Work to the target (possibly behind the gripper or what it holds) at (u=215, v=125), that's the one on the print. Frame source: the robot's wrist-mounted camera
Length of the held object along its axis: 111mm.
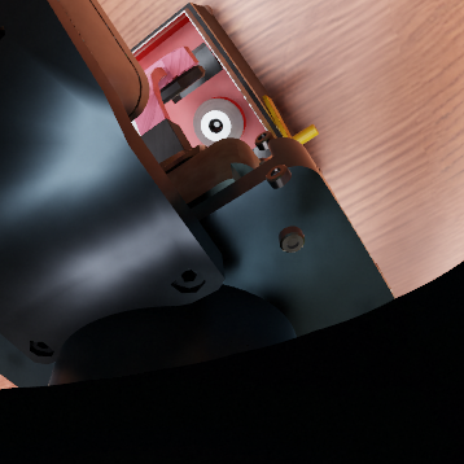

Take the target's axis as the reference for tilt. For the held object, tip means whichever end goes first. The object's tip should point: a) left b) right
b
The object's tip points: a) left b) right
a
